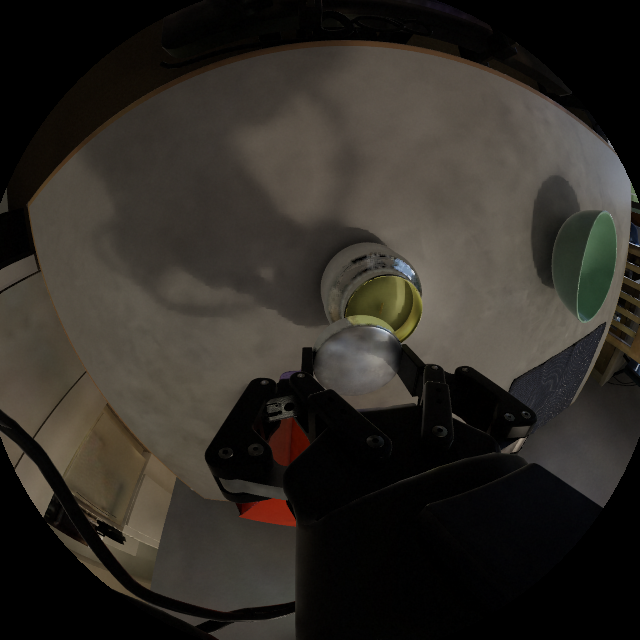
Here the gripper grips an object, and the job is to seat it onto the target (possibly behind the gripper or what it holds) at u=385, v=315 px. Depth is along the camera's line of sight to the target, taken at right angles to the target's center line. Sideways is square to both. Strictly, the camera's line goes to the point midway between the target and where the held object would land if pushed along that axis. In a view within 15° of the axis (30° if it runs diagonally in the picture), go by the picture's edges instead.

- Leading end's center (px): [356, 353]

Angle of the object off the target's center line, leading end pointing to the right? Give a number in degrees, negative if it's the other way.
1.3

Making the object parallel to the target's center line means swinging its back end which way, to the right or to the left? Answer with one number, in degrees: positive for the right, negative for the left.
1.3
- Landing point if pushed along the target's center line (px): [355, 352]
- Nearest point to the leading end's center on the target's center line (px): [386, 316]
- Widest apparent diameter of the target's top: 83 px
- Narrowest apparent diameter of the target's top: 71 px

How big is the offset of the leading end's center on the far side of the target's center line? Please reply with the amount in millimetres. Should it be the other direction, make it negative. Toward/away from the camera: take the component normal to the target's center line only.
18.0

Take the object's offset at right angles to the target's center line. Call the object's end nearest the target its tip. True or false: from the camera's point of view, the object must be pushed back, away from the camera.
False

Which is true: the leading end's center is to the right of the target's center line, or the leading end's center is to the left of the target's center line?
Left

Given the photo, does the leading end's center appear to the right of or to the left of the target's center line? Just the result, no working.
Left
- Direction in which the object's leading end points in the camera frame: [-0.05, -0.48, 0.88]
